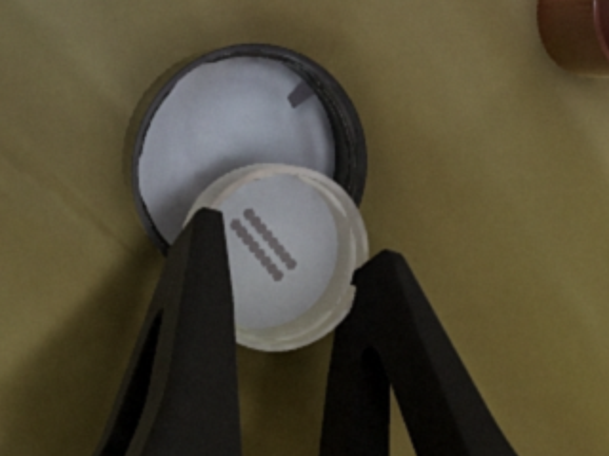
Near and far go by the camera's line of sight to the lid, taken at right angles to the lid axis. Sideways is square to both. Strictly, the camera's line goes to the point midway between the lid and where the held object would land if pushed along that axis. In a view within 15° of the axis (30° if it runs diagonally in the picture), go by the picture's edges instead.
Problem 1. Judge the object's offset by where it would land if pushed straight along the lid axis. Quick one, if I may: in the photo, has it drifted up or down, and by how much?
Down, 11 mm

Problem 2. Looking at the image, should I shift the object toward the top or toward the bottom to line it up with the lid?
Shift it toward the top of the image.

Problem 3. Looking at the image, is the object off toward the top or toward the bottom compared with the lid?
It's off toward the bottom of the image.

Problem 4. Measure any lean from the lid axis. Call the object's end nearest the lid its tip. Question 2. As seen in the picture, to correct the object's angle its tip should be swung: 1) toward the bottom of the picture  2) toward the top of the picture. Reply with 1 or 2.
2

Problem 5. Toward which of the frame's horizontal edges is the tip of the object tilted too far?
Toward the bottom edge

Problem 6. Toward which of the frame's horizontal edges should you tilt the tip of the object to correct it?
Toward the top edge

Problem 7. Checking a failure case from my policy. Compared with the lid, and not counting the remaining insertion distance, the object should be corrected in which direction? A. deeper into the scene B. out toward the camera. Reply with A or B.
B

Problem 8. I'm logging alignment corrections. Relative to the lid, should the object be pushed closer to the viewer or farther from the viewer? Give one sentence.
It should be pushed closer to the viewer.

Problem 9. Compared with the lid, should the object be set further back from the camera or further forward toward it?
Further forward
